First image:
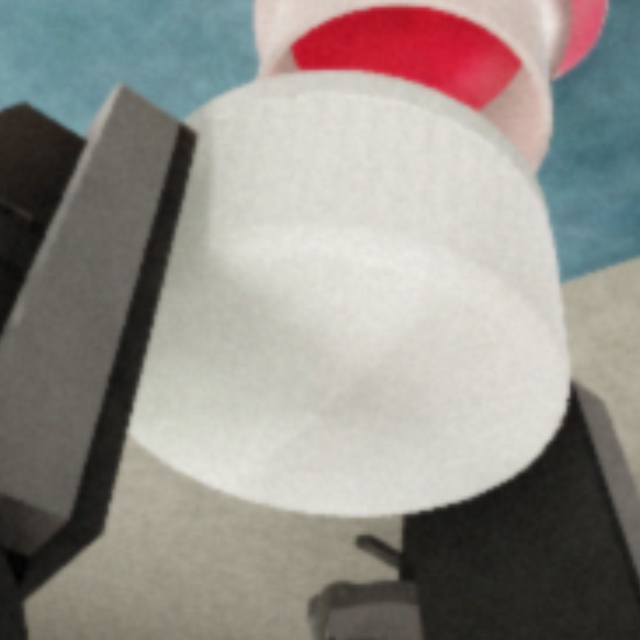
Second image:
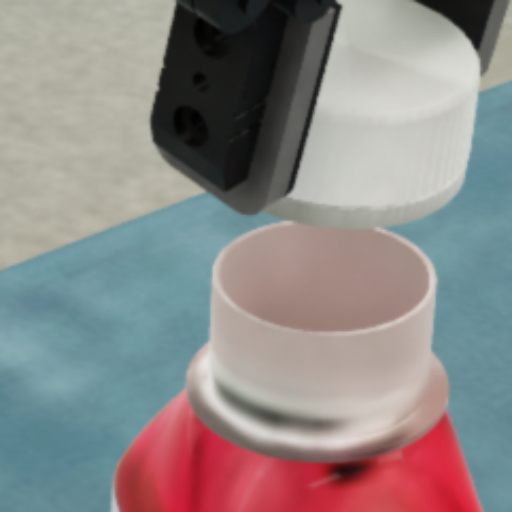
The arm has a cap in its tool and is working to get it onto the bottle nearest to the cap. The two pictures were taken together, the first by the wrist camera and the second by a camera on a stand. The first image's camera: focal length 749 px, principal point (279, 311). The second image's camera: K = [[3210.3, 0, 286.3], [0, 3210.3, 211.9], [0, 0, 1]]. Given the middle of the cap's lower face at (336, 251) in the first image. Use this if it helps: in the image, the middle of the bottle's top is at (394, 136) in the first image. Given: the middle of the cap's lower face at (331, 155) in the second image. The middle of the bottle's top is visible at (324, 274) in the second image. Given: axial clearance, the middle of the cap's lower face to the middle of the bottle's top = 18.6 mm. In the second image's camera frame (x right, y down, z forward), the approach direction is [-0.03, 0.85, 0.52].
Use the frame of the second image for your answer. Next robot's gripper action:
Tilt the cap's tail end 4° to the left and 2° away from the viewer, pivoting on its leading end. Move the cap 4 mm toward the viewer. Then guide it straight on.
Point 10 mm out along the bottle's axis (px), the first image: (387, 197)
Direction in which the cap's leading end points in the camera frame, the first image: [0.13, -0.75, 0.64]
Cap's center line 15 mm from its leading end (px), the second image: (341, 71)
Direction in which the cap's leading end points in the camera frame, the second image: [-0.10, 0.83, 0.55]
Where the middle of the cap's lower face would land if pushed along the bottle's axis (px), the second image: (326, 259)
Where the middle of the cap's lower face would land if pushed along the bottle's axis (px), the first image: (356, 131)
